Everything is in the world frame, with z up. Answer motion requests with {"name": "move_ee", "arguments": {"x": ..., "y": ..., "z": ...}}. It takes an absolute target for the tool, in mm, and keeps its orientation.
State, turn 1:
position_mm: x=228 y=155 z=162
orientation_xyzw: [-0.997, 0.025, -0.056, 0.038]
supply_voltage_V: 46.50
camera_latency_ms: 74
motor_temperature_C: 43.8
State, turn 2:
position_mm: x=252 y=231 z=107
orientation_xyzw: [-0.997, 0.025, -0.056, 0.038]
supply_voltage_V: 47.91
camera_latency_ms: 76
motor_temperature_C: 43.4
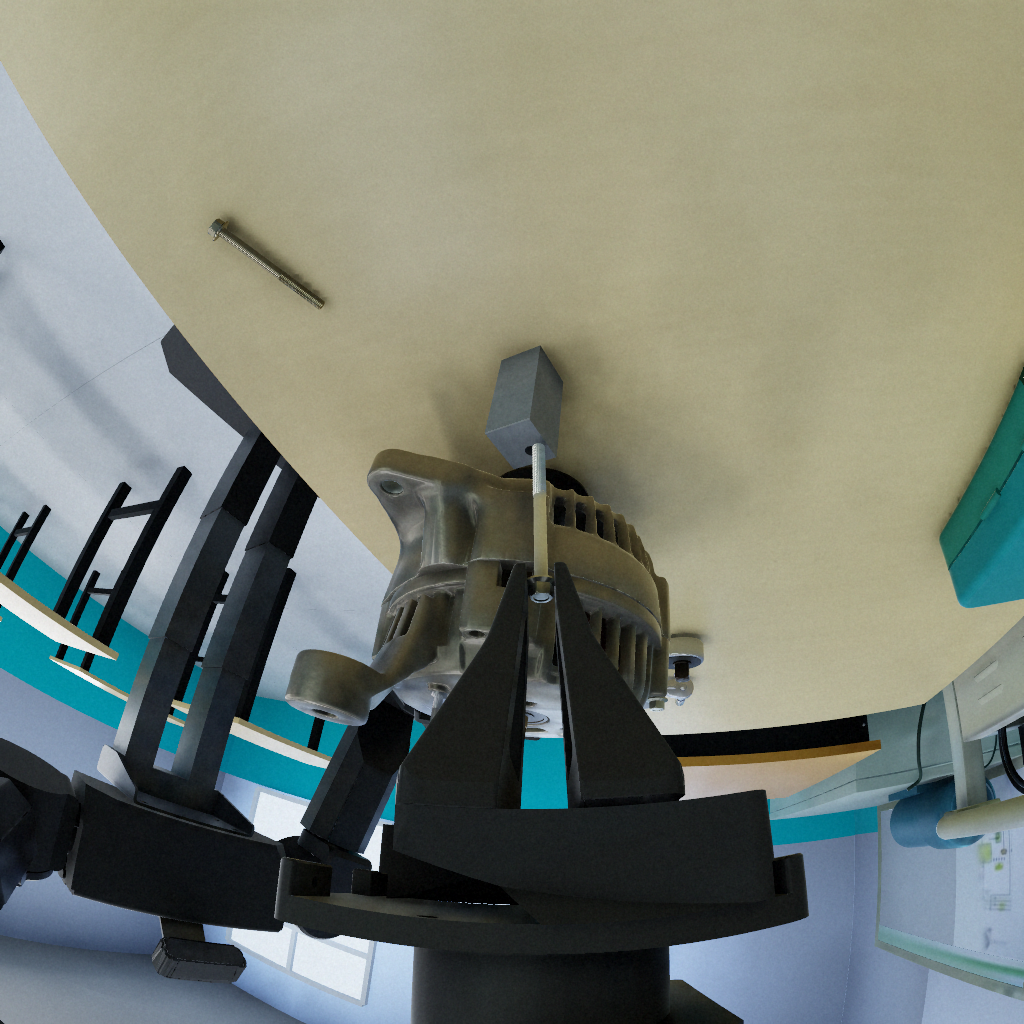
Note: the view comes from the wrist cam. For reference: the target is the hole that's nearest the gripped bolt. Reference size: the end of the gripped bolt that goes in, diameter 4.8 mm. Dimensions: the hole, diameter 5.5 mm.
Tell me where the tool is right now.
x=252 y=231 z=107

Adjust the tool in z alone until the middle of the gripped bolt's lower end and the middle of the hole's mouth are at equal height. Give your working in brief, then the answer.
Now at x=252 y=231 z=107
Move by x=0 y=0 z=-2
x: 252 + 0 = 252
y: 231 + 0 = 231
z: 107 - 2 = 105
Answer: {"name": "move_ee", "arguments": {"x": 252, "y": 231, "z": 105}}
